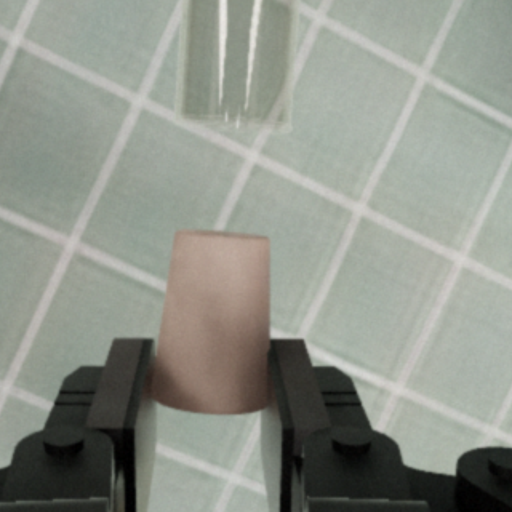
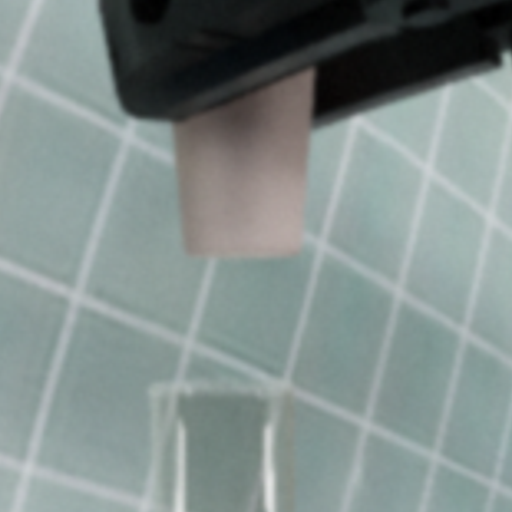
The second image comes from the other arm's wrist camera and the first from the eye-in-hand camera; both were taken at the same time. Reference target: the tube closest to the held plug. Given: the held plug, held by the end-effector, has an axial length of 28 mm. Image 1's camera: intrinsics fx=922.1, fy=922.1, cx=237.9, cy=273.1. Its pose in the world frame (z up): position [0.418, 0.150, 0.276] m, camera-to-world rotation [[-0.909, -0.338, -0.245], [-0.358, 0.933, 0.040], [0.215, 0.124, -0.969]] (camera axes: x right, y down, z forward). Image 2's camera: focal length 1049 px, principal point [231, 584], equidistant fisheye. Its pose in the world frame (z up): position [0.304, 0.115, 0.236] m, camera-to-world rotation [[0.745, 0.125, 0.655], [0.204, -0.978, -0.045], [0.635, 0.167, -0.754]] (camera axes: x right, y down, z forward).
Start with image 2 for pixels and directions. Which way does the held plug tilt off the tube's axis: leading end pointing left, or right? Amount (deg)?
Left, 1°

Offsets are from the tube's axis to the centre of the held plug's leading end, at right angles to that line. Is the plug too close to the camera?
Yes.

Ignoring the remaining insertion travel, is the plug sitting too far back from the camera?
No.

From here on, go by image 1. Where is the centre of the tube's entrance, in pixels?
[232, 128]

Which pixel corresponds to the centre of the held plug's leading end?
[222, 233]

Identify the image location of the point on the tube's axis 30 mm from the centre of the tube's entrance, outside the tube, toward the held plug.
[219, 309]

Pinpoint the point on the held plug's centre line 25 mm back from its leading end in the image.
[211, 385]

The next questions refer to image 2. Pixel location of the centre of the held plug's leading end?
[242, 255]

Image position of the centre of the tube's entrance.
[221, 383]

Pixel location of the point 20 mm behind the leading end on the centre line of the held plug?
[241, 107]

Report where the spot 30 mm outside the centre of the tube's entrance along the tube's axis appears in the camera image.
[216, 161]

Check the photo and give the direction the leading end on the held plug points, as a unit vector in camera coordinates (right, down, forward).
[0.01, 0.97, 0.24]

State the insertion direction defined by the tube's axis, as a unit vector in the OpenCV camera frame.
[0.02, 0.97, 0.24]

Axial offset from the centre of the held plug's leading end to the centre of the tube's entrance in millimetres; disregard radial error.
17.0 mm

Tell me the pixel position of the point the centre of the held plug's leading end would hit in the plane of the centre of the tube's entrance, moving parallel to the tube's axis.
[245, 383]

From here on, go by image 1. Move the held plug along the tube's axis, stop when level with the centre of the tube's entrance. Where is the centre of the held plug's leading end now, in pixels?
[230, 126]

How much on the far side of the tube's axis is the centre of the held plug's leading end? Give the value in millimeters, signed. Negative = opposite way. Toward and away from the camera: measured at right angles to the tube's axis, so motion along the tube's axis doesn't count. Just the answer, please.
-3.8
